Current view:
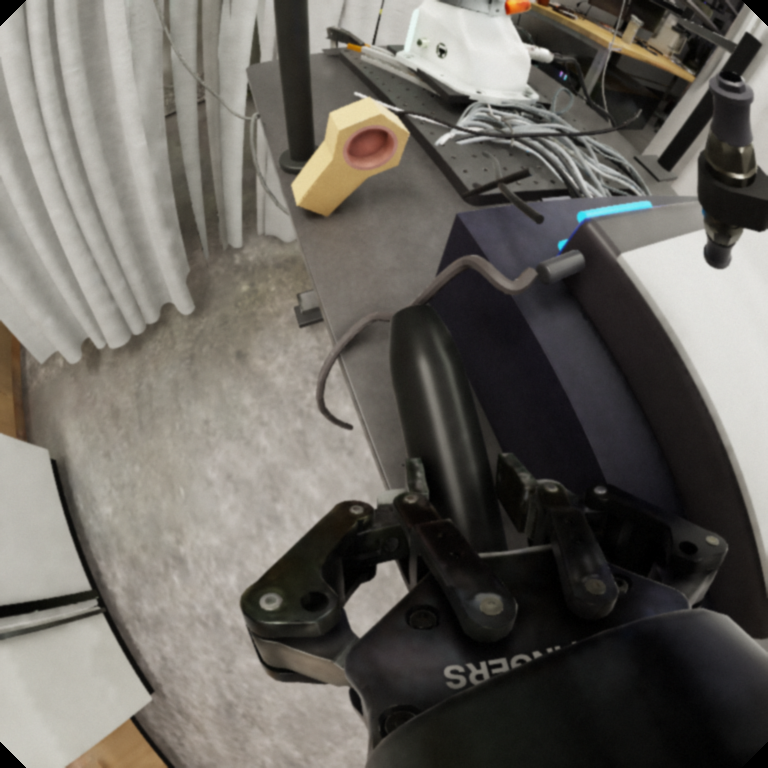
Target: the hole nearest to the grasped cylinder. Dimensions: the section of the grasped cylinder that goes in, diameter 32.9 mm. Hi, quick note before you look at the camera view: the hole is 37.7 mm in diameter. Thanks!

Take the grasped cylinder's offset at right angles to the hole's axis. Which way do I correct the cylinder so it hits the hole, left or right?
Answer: right
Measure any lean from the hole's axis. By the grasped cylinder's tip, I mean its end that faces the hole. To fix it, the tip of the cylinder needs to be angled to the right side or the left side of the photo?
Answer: It needs to be angled to the left side.
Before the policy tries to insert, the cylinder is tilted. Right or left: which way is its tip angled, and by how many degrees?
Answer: Right, 7 degrees
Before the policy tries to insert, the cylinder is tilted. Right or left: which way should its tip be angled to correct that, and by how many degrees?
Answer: Left, 7 degrees
